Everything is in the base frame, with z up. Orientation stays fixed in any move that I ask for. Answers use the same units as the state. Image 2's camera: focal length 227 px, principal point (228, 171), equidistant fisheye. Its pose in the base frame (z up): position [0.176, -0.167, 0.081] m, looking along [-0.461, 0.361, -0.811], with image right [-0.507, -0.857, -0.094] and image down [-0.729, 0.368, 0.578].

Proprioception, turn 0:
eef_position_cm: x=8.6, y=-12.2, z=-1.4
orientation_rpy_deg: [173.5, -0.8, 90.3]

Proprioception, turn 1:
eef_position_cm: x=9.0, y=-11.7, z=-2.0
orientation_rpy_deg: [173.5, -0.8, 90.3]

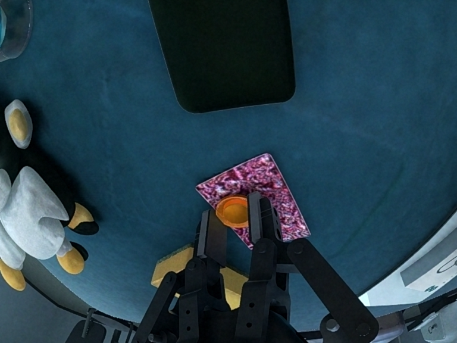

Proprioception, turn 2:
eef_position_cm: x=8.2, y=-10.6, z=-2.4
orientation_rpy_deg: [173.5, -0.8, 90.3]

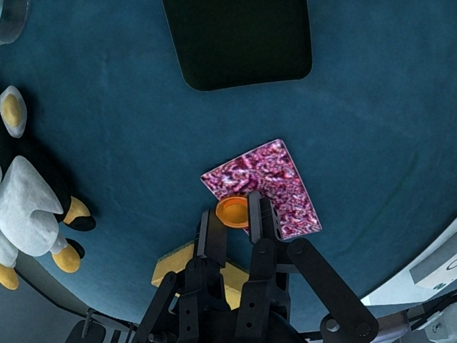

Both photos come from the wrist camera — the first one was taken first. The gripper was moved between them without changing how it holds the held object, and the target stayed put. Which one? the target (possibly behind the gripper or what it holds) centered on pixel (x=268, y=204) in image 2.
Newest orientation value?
[173.5, -0.8, 90.3]
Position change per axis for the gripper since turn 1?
x=-0.8, y=1.1, z=-0.4
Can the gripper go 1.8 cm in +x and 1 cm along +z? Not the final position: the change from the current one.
x=1.8, y=0.0, z=1.0
